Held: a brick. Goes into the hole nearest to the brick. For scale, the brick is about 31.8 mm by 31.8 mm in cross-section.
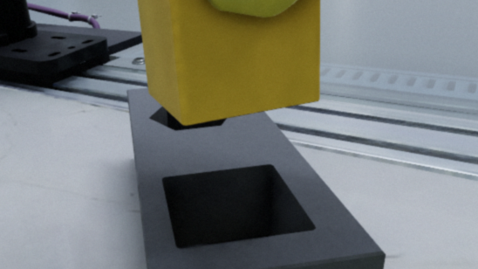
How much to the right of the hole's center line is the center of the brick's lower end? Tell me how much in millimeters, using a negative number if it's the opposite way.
-0.6

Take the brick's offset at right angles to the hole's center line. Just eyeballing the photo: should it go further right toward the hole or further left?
It should go further right.

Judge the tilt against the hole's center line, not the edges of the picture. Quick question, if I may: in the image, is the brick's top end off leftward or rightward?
It is off 2° leftward.

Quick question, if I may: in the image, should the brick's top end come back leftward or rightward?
It should come back 2° rightward.

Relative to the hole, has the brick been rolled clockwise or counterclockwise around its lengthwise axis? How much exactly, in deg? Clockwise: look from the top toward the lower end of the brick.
9 degrees counterclockwise

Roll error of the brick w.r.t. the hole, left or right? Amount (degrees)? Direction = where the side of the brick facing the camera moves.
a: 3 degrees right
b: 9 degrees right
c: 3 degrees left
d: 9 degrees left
b

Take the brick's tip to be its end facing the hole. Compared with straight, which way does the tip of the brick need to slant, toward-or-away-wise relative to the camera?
Away from the camera

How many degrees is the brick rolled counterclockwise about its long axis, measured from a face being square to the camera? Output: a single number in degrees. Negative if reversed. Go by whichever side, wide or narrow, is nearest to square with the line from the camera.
21

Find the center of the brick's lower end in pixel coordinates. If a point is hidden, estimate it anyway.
(226, 96)

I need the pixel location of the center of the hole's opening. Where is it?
(230, 200)

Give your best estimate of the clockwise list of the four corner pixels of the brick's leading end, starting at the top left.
(147, 93), (257, 75), (322, 100), (183, 126)

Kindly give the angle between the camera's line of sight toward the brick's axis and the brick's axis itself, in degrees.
75

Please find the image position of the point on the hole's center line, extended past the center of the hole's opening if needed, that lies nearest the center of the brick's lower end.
(229, 97)

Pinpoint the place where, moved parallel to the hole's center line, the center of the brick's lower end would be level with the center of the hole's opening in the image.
(228, 200)
